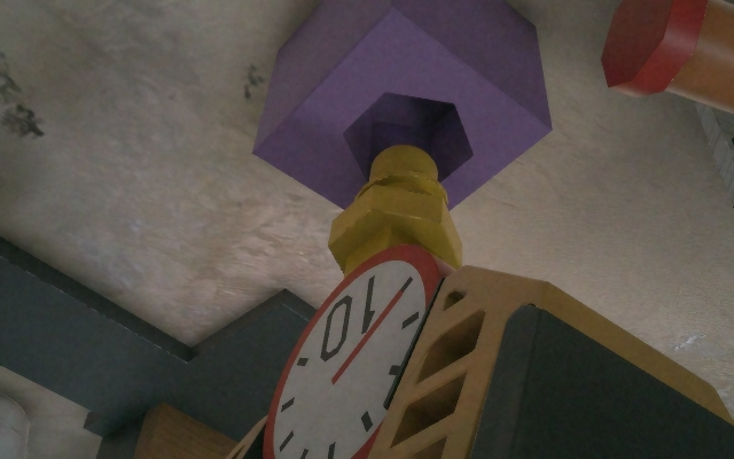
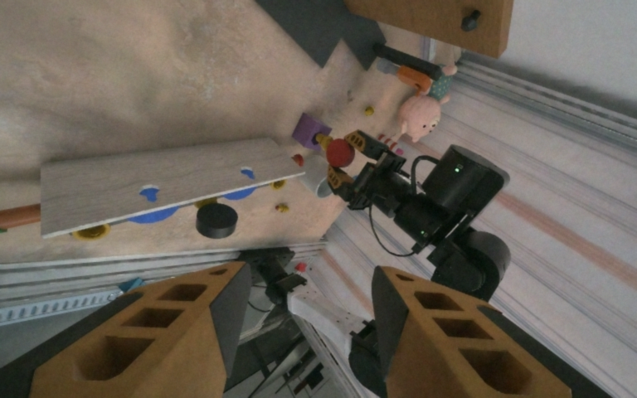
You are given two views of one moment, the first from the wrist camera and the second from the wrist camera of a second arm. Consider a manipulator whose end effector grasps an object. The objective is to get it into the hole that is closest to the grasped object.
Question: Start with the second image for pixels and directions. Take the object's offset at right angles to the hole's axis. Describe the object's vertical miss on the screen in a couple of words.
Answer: Too far up
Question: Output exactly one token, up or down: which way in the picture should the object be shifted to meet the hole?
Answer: down
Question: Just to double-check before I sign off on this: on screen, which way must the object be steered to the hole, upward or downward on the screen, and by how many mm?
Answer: Downward, 3.5 mm
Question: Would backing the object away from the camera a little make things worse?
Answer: No
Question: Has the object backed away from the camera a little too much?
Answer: No
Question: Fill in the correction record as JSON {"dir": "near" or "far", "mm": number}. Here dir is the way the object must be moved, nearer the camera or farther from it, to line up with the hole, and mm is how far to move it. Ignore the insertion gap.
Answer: {"dir": "far", "mm": 3.6}
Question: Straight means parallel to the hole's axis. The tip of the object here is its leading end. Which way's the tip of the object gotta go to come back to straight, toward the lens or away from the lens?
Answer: Away
